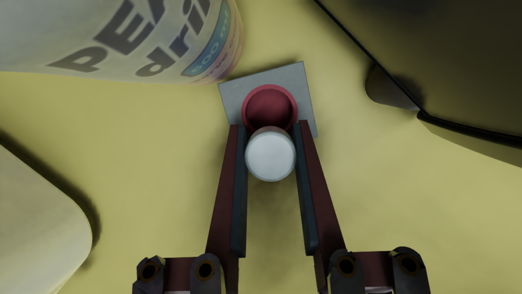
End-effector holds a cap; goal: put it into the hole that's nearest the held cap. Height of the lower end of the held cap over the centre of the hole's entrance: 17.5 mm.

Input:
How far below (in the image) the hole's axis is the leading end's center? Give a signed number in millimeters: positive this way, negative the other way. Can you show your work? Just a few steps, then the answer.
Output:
Leading end at (270, 148), hole at (269, 113)
Gap along the axis ≈ 17.5 mm
Pushed straight in, it lands at (270, 142)
Its miss has a component of 28.5 px down in the image
Scale that way ≈ 1.55 px/mm
Offset = 28.5 / 1.55 = 18.4 mm
=> +18.4
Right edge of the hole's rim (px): (293, 113)
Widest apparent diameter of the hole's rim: 49 px
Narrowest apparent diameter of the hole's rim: 48 px
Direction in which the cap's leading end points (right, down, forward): [0.04, -0.20, 0.98]
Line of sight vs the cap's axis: 12°
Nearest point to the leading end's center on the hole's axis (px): (268, 116)
